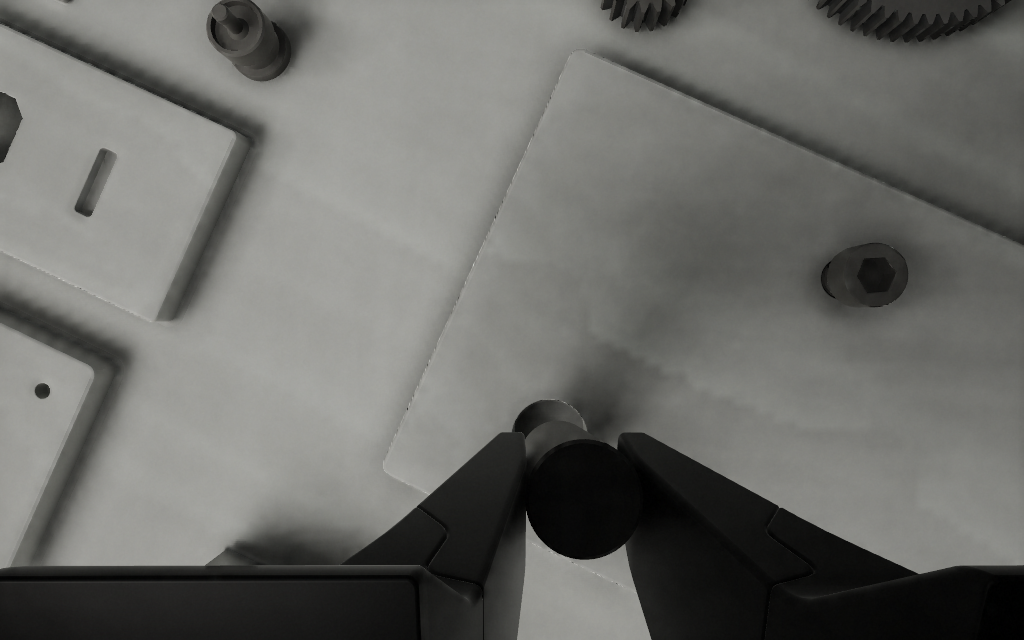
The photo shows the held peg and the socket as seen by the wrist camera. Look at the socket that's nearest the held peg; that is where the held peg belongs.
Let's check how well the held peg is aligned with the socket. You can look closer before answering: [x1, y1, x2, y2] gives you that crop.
[440, 360, 680, 600]
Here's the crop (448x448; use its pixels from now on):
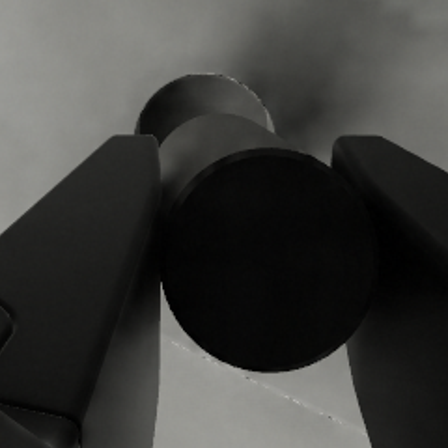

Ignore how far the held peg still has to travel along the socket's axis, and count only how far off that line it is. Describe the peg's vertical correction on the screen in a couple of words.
Move it up

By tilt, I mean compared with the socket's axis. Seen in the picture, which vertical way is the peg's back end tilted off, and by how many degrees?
Up, 6°

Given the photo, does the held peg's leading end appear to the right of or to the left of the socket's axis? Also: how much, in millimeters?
right, 1.6 mm

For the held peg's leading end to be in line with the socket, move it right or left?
left

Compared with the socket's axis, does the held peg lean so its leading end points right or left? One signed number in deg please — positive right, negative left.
-3

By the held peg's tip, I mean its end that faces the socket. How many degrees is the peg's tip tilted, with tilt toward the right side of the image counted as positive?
-3°
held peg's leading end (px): (220, 185)
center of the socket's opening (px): (204, 143)
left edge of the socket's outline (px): (134, 143)
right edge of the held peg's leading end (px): (291, 185)
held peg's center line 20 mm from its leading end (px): (235, 208)
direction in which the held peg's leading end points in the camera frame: [0.00, 0.10, 1.00]

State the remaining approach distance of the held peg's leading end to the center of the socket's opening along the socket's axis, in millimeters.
Can't tell exactly from nearly end-on: probably 0 to 16 mm. A side view would settle it.
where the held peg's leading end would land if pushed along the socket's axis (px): (217, 166)
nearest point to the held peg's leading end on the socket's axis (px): (206, 160)
